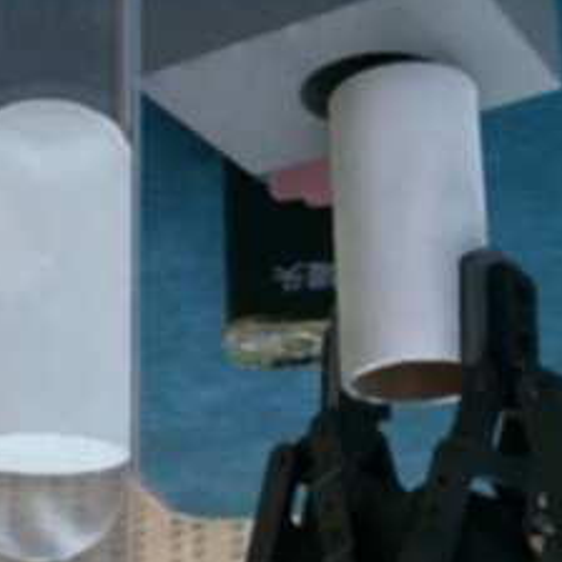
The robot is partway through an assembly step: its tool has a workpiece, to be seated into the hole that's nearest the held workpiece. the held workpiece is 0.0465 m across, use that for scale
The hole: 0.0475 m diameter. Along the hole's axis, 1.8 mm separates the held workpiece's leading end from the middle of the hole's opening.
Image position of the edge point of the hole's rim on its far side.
x=376, y=124
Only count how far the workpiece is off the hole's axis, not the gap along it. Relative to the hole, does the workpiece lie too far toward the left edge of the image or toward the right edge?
It lies too far toward the right edge.
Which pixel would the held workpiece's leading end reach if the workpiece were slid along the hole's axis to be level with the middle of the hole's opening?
x=401, y=94
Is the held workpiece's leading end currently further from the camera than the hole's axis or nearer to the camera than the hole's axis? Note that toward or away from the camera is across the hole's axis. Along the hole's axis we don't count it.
further
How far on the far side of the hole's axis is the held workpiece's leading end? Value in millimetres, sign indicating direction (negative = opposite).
+4.8
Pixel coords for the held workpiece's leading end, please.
x=401, y=99
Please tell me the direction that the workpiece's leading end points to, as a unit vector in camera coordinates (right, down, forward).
[0.02, -0.95, 0.30]
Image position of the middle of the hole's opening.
x=373, y=90
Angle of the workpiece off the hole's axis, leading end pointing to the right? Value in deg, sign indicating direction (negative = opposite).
0
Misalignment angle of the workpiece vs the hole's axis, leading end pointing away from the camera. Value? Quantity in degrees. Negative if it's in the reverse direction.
0
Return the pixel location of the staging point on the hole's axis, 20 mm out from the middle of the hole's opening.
x=376, y=146
